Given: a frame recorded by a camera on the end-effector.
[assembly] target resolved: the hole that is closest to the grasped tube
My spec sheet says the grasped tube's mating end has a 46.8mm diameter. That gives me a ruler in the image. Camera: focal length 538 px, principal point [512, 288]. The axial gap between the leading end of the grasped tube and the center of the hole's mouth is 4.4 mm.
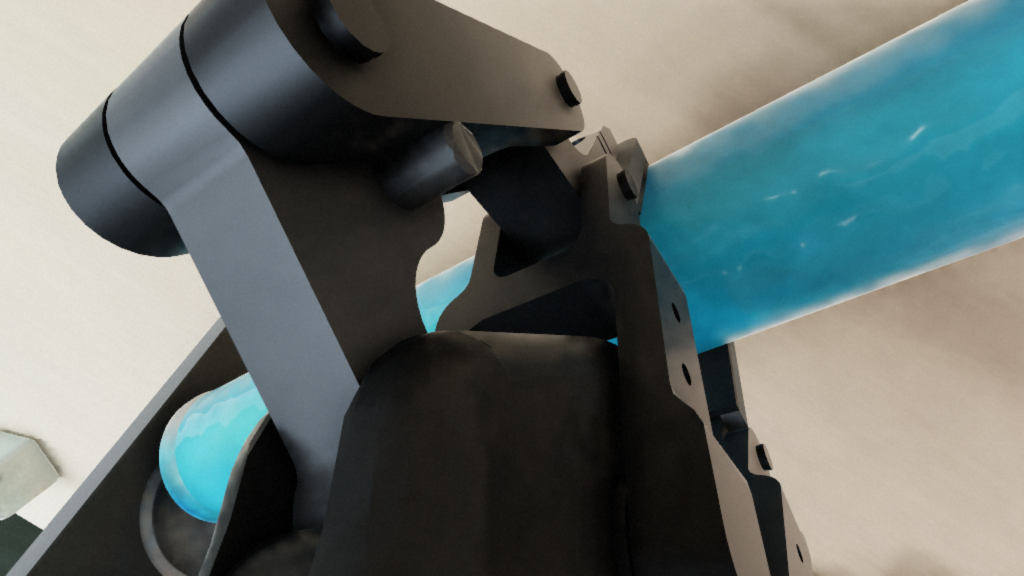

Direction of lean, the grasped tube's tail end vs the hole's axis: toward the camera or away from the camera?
Away

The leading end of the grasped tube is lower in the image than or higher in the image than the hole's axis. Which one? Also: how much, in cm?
Higher, 1.7 cm

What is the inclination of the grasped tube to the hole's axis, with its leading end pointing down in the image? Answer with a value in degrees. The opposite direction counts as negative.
+1
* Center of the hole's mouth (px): [227, 504]
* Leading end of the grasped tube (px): [223, 455]
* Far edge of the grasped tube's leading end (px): [275, 437]
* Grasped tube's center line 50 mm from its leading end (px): [319, 413]
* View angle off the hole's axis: 28°
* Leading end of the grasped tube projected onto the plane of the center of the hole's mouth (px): [217, 458]
